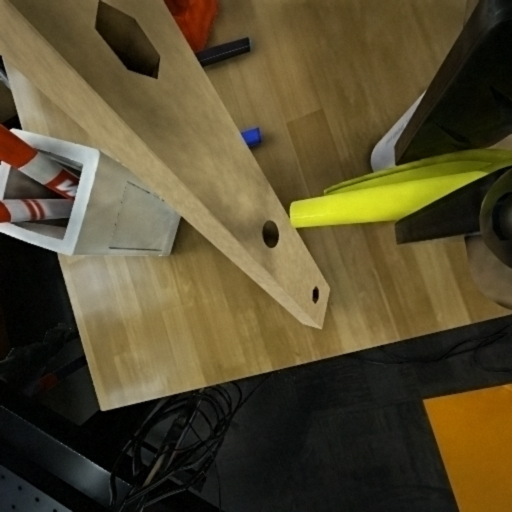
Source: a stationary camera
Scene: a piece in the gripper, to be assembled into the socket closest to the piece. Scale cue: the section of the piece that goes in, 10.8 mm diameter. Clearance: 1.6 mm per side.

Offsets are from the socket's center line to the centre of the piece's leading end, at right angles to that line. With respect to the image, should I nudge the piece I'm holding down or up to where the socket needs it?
down

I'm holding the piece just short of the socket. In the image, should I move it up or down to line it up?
down

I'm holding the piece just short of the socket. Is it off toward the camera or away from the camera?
It's off toward the camera.

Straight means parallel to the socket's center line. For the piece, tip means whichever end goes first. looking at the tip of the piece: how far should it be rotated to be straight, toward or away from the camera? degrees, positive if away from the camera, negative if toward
+10°

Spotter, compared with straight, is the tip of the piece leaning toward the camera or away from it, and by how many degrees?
Toward the camera, 10°

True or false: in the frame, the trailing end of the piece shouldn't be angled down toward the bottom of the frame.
True
